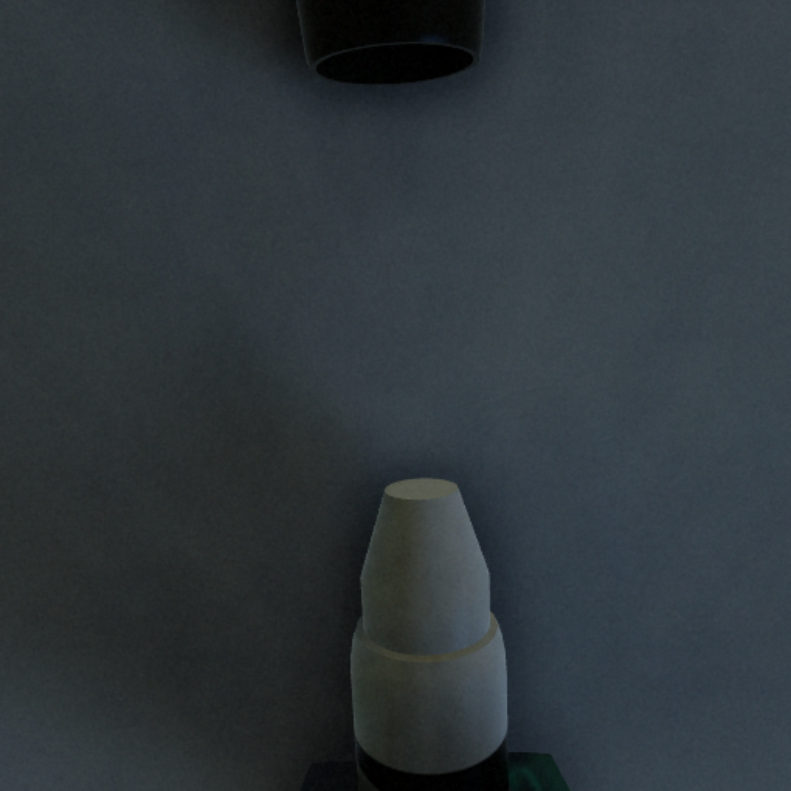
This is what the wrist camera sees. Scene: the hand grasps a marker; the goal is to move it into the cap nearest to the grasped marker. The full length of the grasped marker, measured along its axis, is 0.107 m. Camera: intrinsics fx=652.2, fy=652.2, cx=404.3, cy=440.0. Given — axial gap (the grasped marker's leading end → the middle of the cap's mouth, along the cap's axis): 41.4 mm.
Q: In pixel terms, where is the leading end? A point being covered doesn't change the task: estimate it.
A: [421, 488]
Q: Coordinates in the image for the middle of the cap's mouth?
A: [394, 66]
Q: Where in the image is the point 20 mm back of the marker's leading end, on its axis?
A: [428, 654]
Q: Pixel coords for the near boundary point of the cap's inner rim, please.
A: [393, 44]
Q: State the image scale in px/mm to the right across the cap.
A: 10.7
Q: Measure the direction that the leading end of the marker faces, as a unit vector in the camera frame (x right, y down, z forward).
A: [-0.04, -0.98, -0.21]
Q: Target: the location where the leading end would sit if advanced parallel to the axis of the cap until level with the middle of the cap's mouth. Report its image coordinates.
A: [397, 59]
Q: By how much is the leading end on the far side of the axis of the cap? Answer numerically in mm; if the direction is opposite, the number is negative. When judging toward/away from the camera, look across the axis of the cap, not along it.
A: -2.3
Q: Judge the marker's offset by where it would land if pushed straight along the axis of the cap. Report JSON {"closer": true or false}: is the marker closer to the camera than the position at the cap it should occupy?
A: {"closer": true}
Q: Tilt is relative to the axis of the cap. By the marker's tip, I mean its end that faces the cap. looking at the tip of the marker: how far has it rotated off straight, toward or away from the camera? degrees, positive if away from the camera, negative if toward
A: +5°
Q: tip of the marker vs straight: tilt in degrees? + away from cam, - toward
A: +5°
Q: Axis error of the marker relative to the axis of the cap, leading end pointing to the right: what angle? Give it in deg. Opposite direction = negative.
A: 1
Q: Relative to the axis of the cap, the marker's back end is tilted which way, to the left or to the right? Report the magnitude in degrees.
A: Left, 1°
